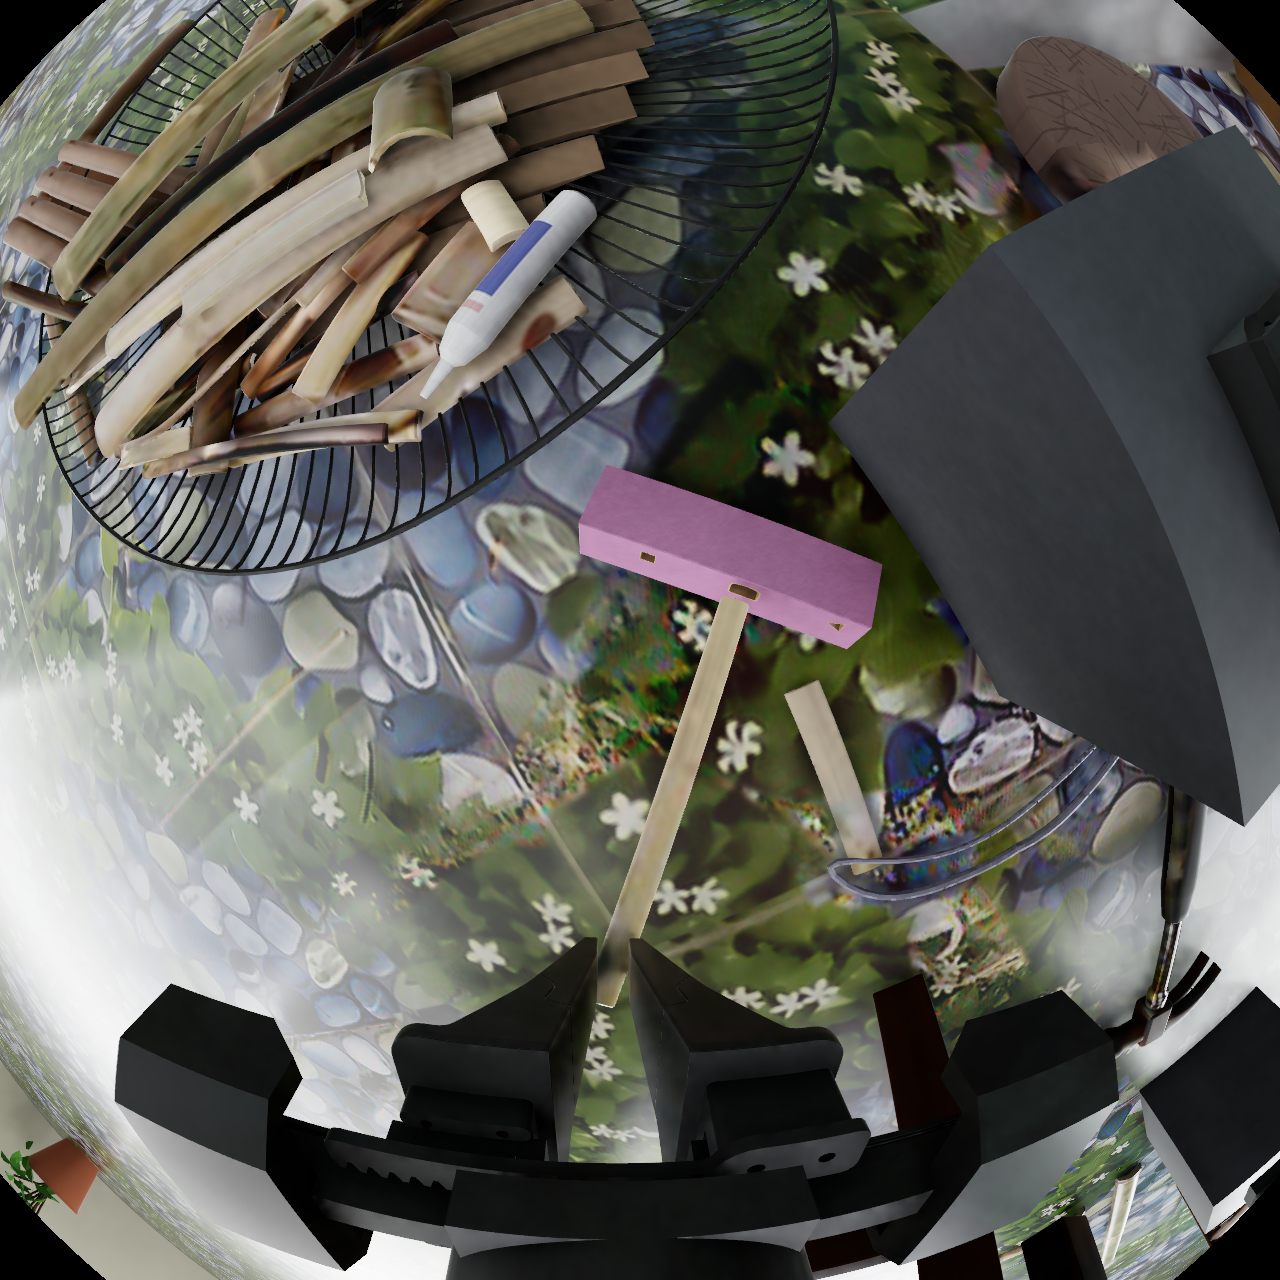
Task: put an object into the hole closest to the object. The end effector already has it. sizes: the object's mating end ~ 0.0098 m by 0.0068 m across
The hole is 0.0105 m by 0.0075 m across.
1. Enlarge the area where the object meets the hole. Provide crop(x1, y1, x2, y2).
crop(670, 510, 860, 700)
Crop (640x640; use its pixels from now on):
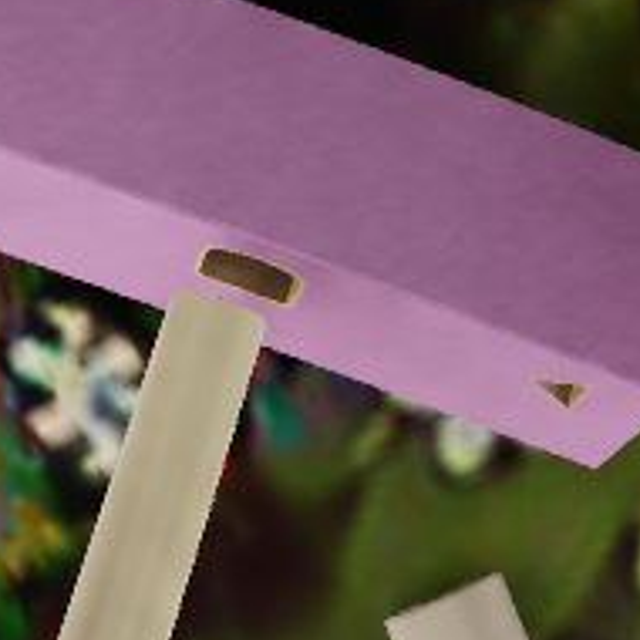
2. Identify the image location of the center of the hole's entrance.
(250, 274)
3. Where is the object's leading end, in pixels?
(219, 307)
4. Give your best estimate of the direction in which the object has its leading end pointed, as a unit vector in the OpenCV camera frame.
[0.33, -0.88, 0.35]
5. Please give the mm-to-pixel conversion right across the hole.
9.5
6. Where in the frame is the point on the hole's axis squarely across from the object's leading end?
(231, 338)
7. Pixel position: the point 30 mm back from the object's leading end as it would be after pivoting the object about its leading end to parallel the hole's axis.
(134, 576)
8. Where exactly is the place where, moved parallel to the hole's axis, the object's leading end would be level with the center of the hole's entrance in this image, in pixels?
(239, 242)
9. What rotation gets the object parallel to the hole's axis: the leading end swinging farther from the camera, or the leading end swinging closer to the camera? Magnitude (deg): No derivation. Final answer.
closer, 0.2 degrees
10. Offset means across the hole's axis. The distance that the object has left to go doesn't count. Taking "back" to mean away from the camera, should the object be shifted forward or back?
back
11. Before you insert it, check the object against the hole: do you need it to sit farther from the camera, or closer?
Farther
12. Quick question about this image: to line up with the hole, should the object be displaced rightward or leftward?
It should be displaced rightward.
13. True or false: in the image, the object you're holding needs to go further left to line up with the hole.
False
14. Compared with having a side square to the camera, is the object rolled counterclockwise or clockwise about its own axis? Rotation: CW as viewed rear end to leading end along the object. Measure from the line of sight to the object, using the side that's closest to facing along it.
clockwise
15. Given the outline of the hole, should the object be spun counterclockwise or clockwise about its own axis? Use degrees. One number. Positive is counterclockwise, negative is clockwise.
1.3
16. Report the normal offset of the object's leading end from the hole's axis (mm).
6.4 mm
